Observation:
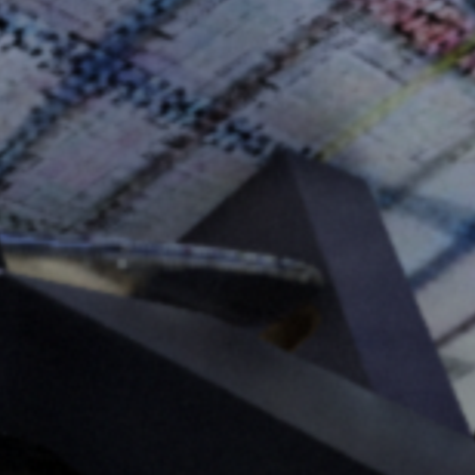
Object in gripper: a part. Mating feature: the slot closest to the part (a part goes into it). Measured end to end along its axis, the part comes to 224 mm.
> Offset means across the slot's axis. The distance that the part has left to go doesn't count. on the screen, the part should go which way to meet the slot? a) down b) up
a
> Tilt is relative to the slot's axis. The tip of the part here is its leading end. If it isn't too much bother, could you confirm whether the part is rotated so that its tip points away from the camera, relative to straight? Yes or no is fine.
Yes
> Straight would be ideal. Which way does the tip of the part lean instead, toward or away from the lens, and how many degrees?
Away from the lens, 8°
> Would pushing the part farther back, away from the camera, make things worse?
No
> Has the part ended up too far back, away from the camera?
No
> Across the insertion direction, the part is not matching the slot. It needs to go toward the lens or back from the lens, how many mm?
Back from the lens, 5.4 mm.
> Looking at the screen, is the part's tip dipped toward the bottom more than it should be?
No
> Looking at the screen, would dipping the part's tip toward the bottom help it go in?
Yes
